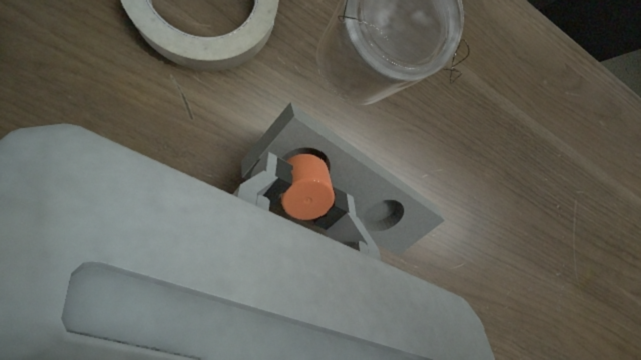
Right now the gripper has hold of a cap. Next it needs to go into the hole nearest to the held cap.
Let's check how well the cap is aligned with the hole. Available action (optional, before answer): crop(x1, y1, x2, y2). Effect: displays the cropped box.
crop(250, 120, 360, 230)
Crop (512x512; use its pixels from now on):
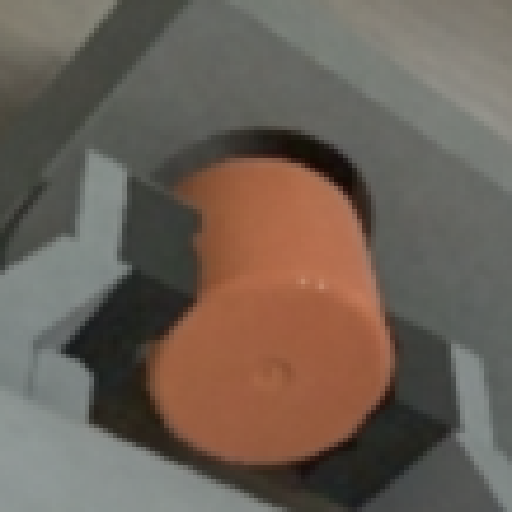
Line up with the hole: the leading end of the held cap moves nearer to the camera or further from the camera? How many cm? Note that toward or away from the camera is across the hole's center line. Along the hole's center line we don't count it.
Further, 0.02 cm
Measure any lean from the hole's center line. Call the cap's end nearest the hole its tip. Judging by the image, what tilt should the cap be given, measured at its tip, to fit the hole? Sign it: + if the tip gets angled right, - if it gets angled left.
-3°
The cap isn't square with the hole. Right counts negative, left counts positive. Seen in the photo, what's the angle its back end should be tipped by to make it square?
-3°
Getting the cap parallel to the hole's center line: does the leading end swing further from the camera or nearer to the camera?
Nearer
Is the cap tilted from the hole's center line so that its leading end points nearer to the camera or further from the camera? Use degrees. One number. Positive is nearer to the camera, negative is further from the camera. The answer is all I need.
-5
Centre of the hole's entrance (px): (250, 233)
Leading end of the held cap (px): (253, 252)
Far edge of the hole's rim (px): (273, 324)
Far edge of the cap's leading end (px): (274, 337)
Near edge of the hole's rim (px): (224, 132)
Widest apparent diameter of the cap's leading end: 222 px
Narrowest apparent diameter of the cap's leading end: 181 px
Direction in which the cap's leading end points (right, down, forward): [-0.13, -0.57, 0.81]
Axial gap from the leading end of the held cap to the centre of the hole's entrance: 0.41 cm
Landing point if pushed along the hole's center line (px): (247, 232)
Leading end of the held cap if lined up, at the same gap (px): (255, 253)
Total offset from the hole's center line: 0.03 cm
